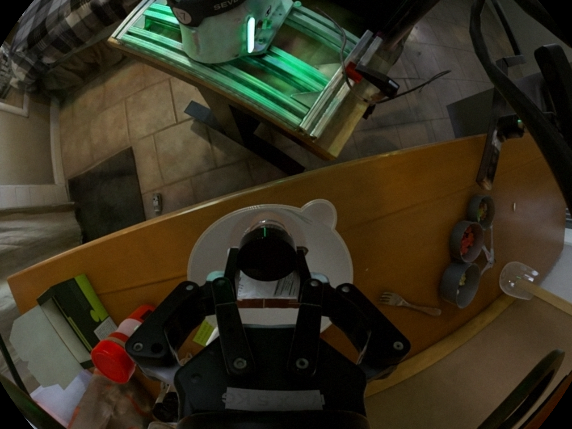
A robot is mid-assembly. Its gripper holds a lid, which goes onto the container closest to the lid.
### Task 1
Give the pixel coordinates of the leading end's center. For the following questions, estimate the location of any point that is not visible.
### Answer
(267, 250)

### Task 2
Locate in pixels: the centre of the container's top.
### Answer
(268, 242)

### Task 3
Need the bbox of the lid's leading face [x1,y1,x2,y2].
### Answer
[238, 227, 296, 271]

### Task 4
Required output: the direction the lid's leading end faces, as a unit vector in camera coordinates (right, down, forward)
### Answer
[-0.07, -0.53, 0.85]

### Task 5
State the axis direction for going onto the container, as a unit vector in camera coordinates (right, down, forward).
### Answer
[-0.10, -0.11, 0.99]

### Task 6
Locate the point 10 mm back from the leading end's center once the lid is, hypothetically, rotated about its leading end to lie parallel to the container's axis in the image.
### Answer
(267, 254)

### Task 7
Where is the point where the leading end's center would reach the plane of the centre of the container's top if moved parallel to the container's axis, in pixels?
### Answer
(266, 239)

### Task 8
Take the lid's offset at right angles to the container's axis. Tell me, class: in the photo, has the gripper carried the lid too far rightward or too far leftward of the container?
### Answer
It has carried it too far leftward.

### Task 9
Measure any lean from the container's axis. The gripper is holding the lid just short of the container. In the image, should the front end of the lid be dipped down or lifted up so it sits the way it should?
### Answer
down

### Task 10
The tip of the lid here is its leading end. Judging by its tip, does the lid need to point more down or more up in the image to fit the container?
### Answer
down

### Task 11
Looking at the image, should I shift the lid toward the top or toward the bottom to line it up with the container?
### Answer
Shift it toward the bottom of the image.

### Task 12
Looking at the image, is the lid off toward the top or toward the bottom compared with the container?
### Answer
It's off toward the top of the image.
